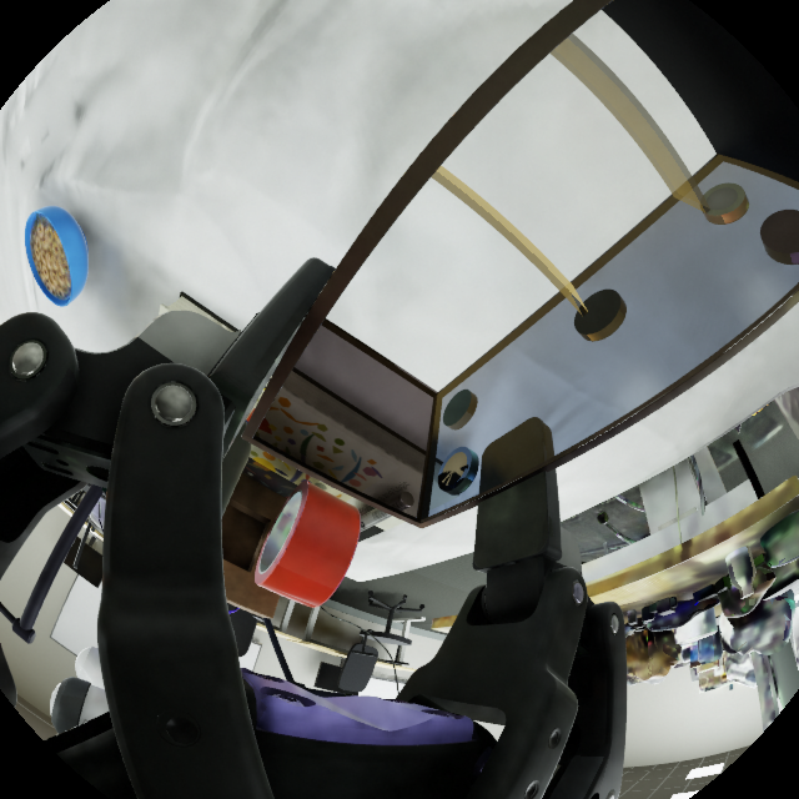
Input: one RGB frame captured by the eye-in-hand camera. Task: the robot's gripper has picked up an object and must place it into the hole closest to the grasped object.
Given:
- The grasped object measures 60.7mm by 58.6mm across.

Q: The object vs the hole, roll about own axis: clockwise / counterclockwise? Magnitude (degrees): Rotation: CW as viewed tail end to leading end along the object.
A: 1 degree counterclockwise
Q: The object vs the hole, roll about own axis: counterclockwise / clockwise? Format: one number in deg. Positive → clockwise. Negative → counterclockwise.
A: -1
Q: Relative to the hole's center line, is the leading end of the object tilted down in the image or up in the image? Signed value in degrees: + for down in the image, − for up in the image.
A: -1
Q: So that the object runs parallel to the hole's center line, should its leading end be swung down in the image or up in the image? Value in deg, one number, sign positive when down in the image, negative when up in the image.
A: 1
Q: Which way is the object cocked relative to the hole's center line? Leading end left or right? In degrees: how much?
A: 1 degree right
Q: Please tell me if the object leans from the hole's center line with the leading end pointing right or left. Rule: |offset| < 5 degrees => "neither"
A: neither
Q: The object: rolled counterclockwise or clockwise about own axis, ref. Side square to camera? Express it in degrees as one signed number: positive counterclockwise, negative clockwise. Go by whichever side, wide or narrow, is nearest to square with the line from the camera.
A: 21
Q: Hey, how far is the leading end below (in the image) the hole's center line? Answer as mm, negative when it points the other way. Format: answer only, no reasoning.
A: 17
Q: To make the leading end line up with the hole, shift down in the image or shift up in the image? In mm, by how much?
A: 17 mm up
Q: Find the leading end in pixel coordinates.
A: [361, 414]
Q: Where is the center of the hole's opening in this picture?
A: [232, 531]
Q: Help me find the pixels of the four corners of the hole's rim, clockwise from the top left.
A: [217, 490], [271, 520], [250, 572], [191, 542]
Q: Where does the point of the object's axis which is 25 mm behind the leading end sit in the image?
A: [405, 371]
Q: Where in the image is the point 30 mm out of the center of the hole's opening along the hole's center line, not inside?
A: [238, 524]
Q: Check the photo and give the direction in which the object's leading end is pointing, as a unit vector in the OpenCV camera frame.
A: [-0.57, 0.51, 0.64]
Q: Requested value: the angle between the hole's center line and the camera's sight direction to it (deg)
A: 16
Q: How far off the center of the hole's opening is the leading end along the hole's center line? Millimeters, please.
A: Can't tell exactly from this far: about 234 to 270 mm. A closer look would help.
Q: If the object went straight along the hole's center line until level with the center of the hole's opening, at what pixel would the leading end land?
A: [226, 547]
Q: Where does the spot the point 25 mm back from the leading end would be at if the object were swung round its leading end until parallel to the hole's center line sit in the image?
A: [406, 371]
